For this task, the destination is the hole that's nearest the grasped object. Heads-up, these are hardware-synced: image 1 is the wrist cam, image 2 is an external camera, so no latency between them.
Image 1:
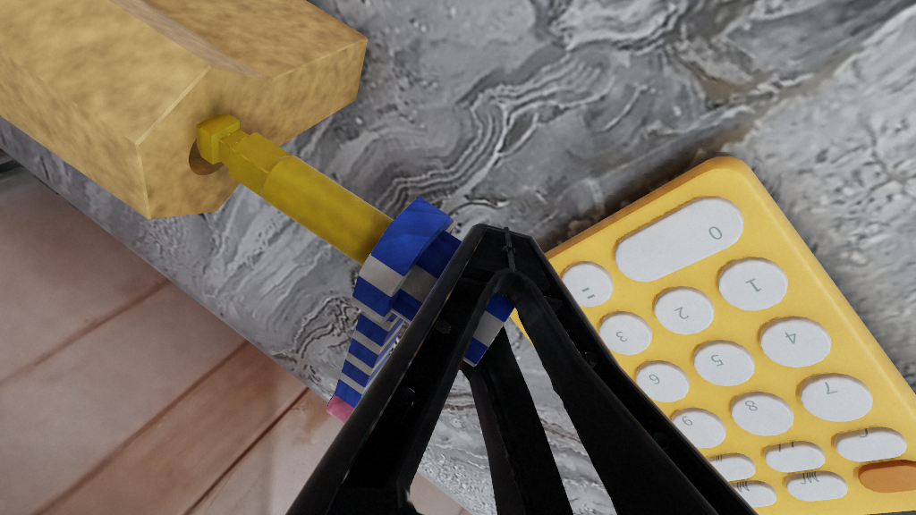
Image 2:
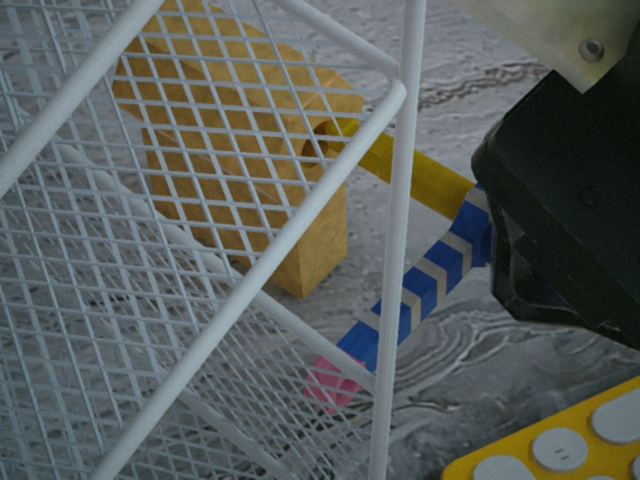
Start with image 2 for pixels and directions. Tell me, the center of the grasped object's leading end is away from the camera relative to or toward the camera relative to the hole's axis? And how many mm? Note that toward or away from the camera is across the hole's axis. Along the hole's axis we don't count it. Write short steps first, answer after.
Image 2: leading end at (331, 126), hole at (317, 144)
Image 1: leading end at (206, 129), hole at (214, 148)
Let g be the gap along the axis, d the offset away from image 2's camera, and s the offset downward in image 2
s ≈ -6.5 mm
In image 2 it looks 1.0 mm out along the axis: 0.89 g + 0.45 d = 1.0
In image 1 it looks -2.5 mm across the axis (down is positive): -1.0 d + 0.07 s = -2.5
Solving: g = 0.1 mm, d = 2.0 mm
=> away, 2.0 mm

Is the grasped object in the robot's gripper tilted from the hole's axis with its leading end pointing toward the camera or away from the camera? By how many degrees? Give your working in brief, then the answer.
If it were straight, the grasped object would be seen about 64° from end-on
It's seen about 64° from end-on
Its tail end leans 64 - 64 = 0°
=> 0°

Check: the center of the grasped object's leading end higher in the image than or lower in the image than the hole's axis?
higher
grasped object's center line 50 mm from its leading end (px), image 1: (388, 249)
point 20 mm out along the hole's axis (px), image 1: (280, 192)
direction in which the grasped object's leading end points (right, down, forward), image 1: [-0.83, -0.54, 0.11]
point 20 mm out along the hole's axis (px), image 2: (374, 177)
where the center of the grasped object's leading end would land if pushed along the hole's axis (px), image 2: (331, 126)
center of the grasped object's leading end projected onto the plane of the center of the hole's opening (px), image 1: (206, 129)

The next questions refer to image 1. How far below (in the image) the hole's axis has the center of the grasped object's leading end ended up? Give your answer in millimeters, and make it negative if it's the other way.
-2.6

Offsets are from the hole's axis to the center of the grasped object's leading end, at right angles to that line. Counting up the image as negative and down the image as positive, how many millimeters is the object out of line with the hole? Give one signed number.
-2.6 mm
